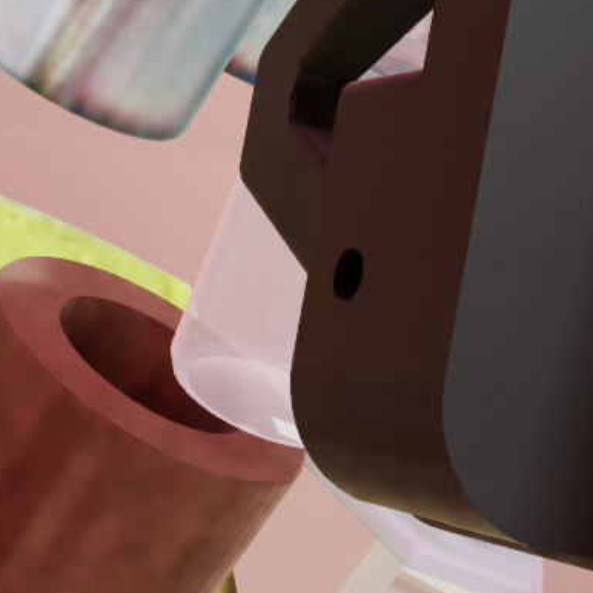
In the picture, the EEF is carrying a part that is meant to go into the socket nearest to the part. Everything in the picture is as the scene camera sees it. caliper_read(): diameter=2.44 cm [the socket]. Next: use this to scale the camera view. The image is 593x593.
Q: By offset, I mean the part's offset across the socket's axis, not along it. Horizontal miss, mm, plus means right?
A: 12.2 mm

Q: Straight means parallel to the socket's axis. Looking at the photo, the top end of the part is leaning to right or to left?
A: left

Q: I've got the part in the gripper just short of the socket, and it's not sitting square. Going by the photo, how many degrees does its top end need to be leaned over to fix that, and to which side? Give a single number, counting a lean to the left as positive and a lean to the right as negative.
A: -11°

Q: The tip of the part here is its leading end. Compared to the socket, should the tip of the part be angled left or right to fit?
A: Left.
